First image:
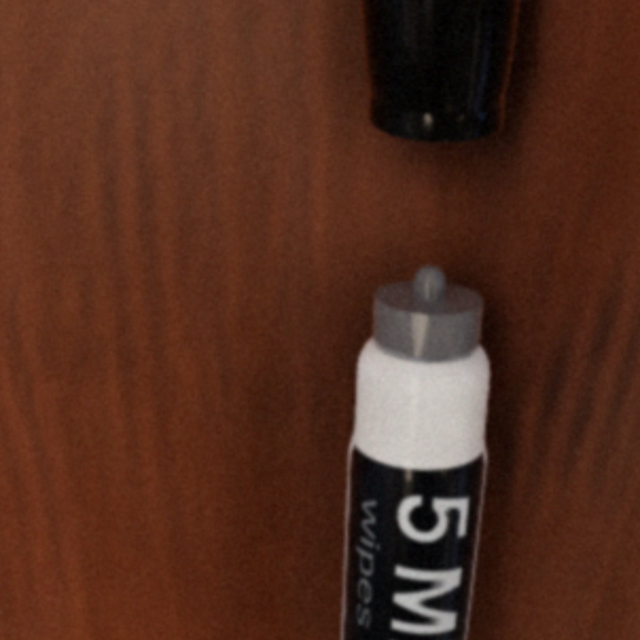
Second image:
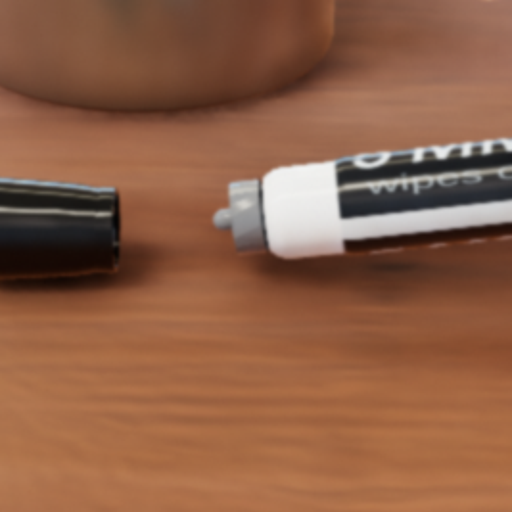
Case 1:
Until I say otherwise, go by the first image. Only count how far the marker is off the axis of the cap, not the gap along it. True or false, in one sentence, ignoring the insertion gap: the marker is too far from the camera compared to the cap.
False, it is not too far from the camera.
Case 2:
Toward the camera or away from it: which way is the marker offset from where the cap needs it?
Toward
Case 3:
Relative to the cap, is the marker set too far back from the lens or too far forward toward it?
Too far forward toward the lens, 2 mm.
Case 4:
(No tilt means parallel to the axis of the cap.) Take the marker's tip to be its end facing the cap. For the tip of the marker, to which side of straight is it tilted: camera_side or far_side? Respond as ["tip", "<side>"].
["tip", "far_side"]
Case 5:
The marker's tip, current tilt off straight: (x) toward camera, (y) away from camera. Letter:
y
